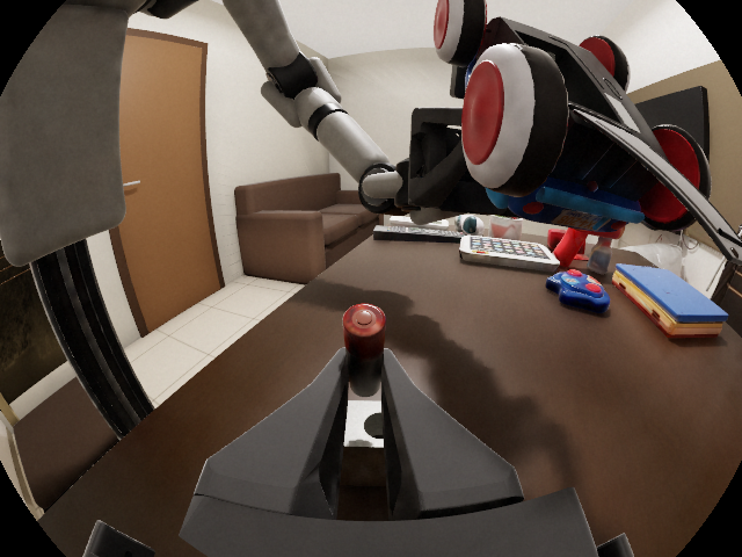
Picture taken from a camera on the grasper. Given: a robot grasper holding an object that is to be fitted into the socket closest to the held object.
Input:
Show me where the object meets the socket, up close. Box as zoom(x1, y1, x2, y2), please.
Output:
zoom(210, 270, 450, 510)
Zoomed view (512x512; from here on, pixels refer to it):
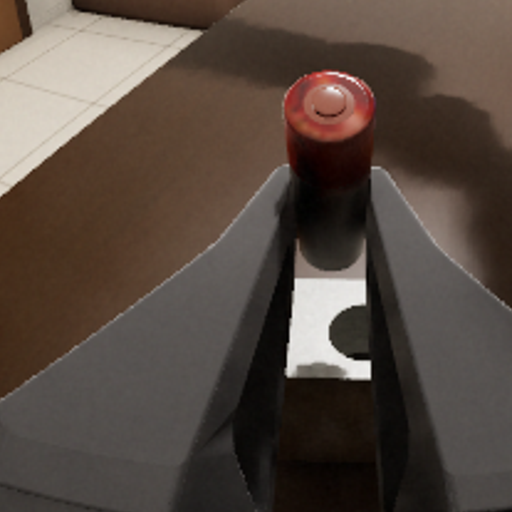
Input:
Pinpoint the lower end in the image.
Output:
(331, 243)
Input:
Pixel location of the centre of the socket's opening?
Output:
(365, 331)
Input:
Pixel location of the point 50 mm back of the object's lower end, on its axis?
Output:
(329, 100)
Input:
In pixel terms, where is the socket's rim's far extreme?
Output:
(365, 303)
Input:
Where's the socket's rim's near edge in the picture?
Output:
(366, 361)
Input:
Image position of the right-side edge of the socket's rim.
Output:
(403, 330)
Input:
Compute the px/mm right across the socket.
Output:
4.2
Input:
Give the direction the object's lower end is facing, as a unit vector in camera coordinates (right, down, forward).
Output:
[-0.01, 0.72, 0.69]
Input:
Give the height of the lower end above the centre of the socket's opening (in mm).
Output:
28 mm
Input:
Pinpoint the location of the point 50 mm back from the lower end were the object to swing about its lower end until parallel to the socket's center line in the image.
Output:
(325, 30)
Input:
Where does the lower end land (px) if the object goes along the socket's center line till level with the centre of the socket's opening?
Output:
(333, 322)
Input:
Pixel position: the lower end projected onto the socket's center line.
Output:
(367, 252)
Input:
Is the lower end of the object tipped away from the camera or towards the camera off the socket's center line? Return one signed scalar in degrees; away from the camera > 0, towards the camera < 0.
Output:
+21
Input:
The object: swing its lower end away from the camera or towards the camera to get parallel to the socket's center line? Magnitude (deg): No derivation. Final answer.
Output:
Towards, 21°
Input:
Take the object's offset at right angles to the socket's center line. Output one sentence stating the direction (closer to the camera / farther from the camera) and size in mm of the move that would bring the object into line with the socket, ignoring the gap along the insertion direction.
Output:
Move it 3 mm closer to the camera.
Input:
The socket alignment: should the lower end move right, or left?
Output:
Right
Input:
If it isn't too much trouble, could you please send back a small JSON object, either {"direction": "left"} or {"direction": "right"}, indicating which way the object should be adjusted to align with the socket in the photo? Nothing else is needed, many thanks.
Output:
{"direction": "right"}
